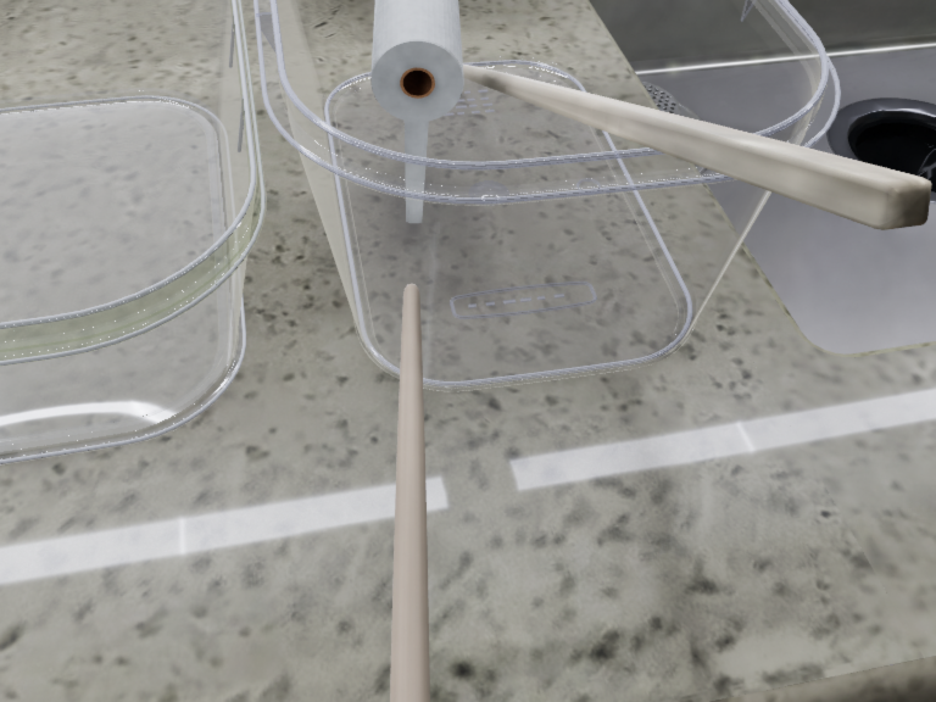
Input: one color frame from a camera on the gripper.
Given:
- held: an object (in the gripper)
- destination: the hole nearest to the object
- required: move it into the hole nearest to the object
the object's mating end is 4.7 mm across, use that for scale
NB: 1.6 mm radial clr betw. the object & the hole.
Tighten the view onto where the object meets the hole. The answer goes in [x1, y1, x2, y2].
[260, 30, 710, 480]
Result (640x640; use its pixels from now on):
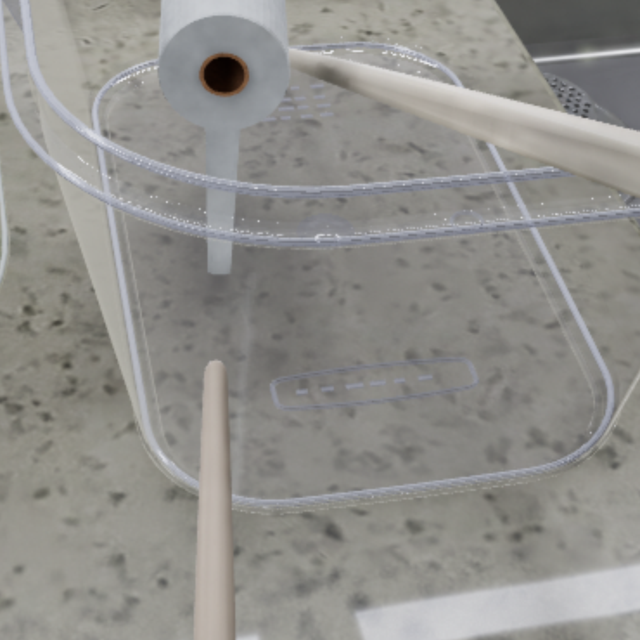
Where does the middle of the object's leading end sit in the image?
(215, 364)
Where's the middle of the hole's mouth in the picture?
(224, 75)
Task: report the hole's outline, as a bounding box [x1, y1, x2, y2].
[203, 56, 244, 92]
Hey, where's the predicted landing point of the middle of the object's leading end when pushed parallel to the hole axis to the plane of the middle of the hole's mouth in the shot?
(215, 85)
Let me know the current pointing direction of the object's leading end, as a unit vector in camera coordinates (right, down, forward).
[-0.04, -0.72, 0.69]
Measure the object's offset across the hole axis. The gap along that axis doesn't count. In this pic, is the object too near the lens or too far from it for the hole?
Too far
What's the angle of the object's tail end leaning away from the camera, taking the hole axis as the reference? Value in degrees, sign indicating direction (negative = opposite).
-1
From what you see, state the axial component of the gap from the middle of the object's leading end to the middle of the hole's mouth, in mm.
77 mm
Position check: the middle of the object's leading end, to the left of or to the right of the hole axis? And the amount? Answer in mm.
Left, 2 mm
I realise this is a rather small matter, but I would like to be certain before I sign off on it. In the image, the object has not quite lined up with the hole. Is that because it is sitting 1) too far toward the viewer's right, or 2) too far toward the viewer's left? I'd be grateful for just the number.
2
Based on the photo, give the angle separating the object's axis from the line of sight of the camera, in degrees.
42 degrees
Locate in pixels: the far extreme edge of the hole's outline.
(224, 93)
